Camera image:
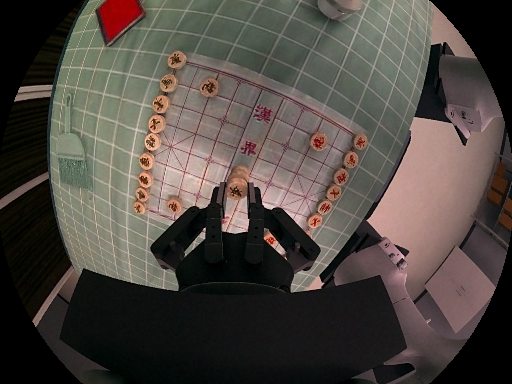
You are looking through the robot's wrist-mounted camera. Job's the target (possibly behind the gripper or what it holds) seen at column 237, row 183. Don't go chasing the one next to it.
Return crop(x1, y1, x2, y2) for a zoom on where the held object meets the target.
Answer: crop(190, 130, 290, 230)
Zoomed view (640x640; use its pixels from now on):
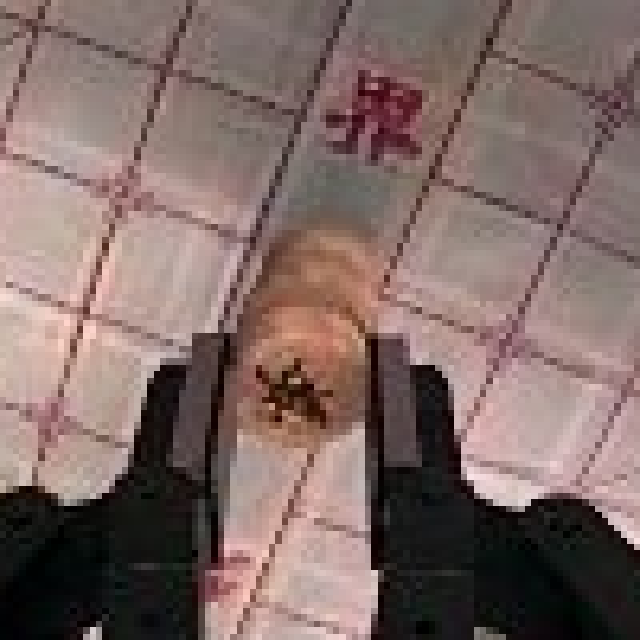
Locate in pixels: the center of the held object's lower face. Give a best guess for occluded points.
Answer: (300, 361)
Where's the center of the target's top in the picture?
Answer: (302, 341)
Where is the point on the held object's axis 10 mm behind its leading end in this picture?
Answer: (299, 395)
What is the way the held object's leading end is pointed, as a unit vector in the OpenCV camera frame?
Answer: [-0.06, -0.60, 0.80]
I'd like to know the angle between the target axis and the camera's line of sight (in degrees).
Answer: 21°
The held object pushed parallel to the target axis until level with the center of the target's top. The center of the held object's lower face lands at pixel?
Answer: (303, 349)
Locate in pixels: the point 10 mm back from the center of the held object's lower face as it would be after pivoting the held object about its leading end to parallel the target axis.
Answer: (296, 383)
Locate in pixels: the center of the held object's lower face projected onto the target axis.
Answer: (299, 353)
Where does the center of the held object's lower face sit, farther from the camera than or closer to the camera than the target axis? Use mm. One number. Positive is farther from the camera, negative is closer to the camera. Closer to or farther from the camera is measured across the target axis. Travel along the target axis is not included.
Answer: +1.6
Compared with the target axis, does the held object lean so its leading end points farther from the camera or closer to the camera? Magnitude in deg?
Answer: Hard to tell from this view: somewhere between 23° closer and 6° farther. A closer look or another angle would help.
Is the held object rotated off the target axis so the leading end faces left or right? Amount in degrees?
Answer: Unclear from this view: probably between 11° left and 17° right. A closer look or another angle would help.
